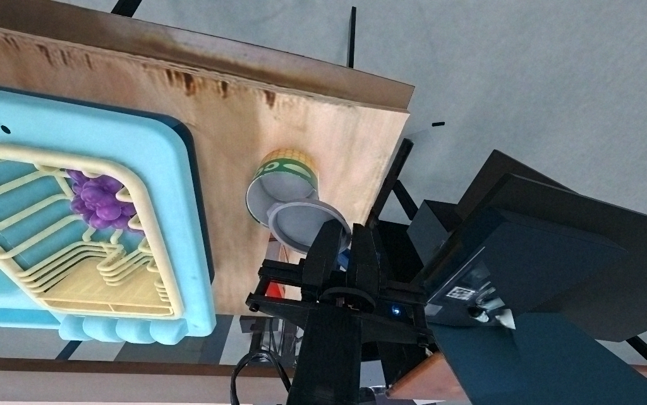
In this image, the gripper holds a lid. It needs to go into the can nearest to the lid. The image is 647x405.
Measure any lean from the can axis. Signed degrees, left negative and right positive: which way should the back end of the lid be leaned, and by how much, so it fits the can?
+11°

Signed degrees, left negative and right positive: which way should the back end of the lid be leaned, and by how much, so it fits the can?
+11°

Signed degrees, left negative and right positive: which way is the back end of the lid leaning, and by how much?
-11°

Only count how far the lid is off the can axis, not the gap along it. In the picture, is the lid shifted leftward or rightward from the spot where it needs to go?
It's shifted rightward.

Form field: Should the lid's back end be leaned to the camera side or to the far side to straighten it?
The back end should be leaned 12° to the camera side.
